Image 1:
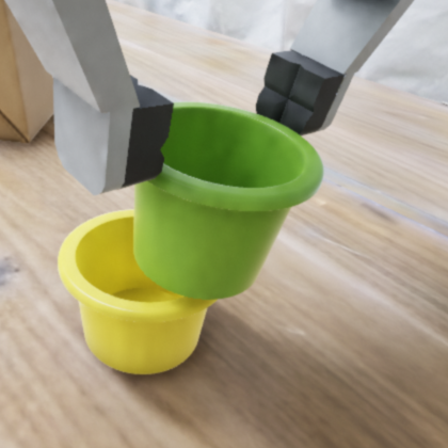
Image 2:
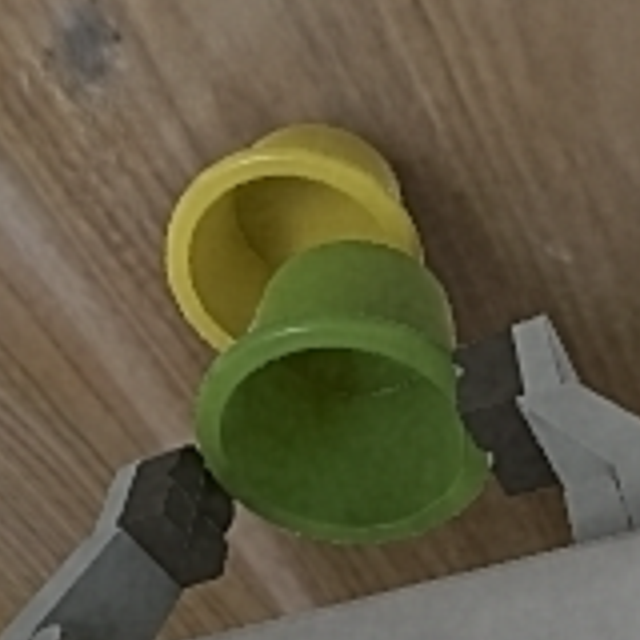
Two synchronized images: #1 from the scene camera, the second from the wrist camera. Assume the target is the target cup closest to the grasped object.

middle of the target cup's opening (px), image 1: (146, 252)
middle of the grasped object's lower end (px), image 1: (197, 254)
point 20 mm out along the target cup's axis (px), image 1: (149, 197)
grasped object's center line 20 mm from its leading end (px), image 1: (210, 198)
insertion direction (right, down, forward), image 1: [-0.09, 0.75, 0.66]
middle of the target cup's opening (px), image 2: (289, 275)
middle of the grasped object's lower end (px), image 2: (354, 321)
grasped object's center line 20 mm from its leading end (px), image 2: (347, 383)
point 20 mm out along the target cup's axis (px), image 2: (271, 325)
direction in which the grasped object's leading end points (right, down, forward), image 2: [0.14, -0.54, 0.83]
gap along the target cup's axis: 4 mm
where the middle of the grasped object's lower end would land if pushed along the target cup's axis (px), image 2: (356, 311)
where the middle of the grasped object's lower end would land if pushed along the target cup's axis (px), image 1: (195, 264)
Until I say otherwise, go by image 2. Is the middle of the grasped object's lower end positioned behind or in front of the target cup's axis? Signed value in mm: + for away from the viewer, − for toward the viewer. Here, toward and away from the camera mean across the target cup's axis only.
4
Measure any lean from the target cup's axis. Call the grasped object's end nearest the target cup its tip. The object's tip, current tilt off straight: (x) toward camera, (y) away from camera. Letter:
x
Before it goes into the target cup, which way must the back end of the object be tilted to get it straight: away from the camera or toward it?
The back end must be tilted 2.6° toward the camera.
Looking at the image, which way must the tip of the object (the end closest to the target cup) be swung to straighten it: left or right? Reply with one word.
right
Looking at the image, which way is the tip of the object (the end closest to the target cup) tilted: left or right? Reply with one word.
left
